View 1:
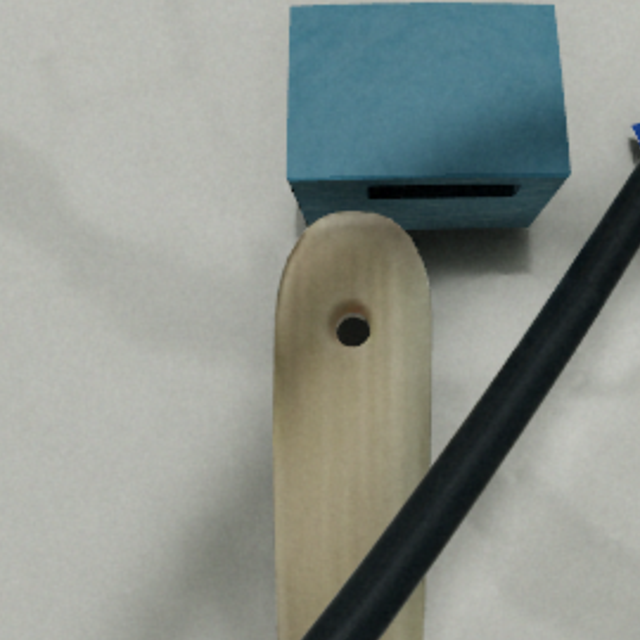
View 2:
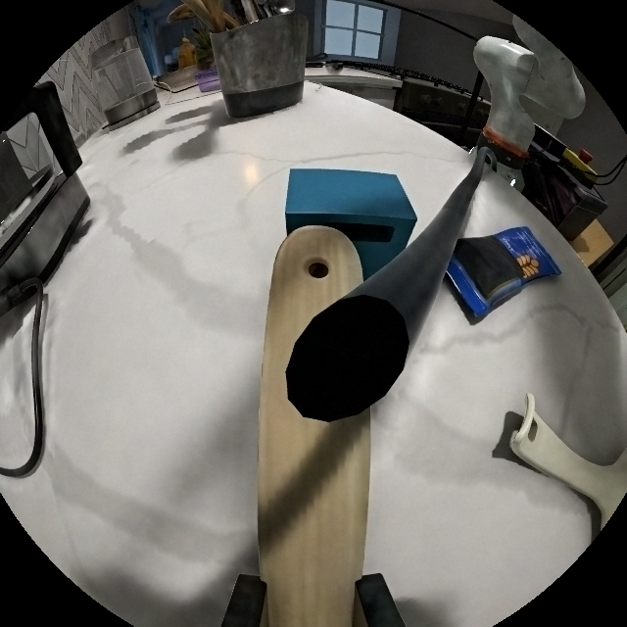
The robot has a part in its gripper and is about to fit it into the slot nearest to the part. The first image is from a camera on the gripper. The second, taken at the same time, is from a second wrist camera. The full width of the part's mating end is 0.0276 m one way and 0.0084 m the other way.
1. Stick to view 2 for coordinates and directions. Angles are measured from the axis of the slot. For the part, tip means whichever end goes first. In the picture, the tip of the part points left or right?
right
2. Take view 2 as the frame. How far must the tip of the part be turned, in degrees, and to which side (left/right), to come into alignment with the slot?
3 degrees, left
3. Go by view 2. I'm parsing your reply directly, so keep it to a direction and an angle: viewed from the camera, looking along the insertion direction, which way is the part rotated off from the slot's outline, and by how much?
clockwise 2°
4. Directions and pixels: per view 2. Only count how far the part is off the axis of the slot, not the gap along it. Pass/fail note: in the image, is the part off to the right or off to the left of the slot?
Off to the left
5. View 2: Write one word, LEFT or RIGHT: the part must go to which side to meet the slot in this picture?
RIGHT
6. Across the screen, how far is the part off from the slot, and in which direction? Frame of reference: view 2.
14.9 mm to the left
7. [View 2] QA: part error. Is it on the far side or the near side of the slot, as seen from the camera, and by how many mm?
Near side, 7.3 mm
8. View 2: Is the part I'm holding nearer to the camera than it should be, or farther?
It's nearer than it should be.
